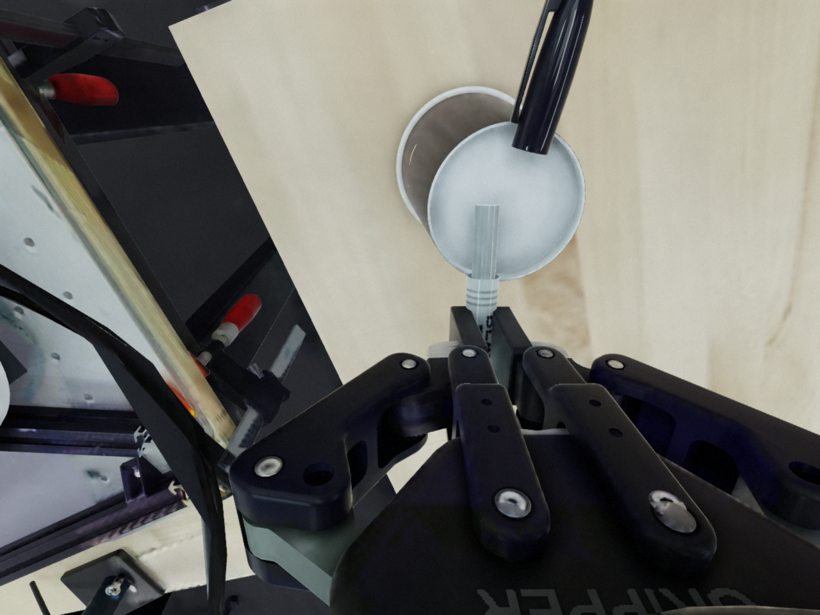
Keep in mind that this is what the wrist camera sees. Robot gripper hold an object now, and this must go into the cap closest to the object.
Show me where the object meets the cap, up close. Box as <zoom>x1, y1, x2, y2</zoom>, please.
<zoom>400, 90, 610, 300</zoom>
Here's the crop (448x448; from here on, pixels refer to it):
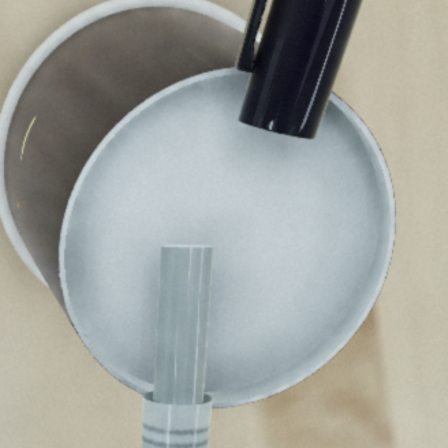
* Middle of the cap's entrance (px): (275, 130)
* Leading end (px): (186, 246)
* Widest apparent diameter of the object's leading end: 53 px
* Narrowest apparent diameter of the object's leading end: 3 px
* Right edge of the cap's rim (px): (307, 138)
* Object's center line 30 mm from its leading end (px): (176, 415)
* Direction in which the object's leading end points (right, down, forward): [0.00, -0.95, -0.30]
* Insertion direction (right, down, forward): [0.20, -0.87, -0.45]
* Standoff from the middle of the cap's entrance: 21 mm
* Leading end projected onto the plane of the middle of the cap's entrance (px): (224, 119)
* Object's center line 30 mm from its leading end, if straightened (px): (140, 403)
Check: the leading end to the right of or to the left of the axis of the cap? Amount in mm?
Left, 8 mm
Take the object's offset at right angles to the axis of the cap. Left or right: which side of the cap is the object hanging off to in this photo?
left
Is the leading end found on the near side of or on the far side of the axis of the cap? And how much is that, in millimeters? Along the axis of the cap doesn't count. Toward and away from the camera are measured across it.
Can't tell exactly from this view: probably between 5 mm to the near side and 11 mm to the far side. I'd look again from closer, or from another side.
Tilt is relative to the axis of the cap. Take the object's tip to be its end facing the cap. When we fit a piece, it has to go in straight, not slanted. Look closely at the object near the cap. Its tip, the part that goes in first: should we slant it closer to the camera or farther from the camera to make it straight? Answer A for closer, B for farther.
A
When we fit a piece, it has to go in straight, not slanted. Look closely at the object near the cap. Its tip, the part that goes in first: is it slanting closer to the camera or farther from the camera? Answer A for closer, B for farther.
B
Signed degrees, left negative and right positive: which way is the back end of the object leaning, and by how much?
+14°
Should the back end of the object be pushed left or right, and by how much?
Left, 14°
